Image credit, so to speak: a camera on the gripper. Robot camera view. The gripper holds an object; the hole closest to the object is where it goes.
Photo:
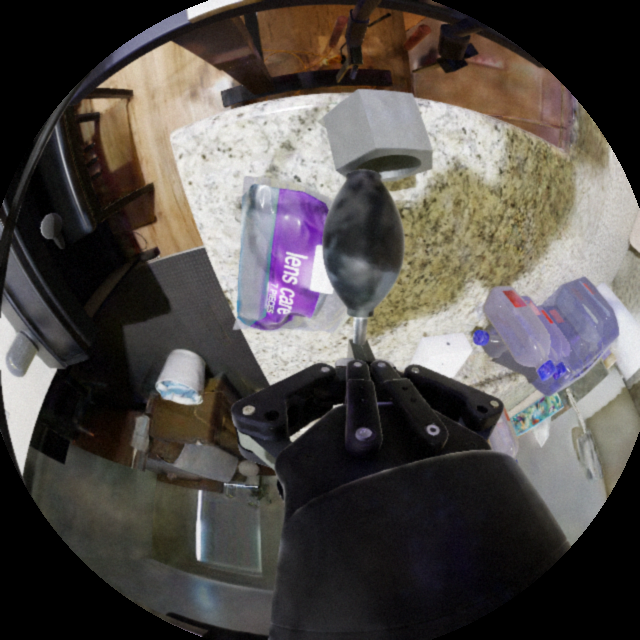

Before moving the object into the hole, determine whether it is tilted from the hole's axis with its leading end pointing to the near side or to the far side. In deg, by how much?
Far side, 4°
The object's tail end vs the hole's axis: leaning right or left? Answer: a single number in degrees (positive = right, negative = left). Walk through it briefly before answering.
Leading end at [363, 175]
50 mm back along its center line: [363, 247]
If it were straight, that would be at [377, 246]
The difference has a component of 12.6 px left
At about 1.51 px/mm, that's 12.6 / 1.51 = 8.3 mm
Its tail end leans asin(8.3 / 50) = 10° that way, so its leading end points right
Answer: -10
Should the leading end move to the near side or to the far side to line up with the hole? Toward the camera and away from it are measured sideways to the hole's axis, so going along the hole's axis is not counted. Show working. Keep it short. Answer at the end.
Leading end at [363, 175], hole at [387, 168]
Gap along the axis ≈ 5.1 mm
Pushed straight in, it lands at [362, 169]
Its miss has a component of 3.3 px to the near side
Scale that way ≈ 0.48 px/mm
Offset = 3.3 / 0.48 = 6.9 mm
Answer: Far side
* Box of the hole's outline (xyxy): [354, 154, 421, 179]
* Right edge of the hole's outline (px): [421, 164]
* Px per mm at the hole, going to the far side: 0.5
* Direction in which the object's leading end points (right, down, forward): [0.01, -0.97, -0.23]
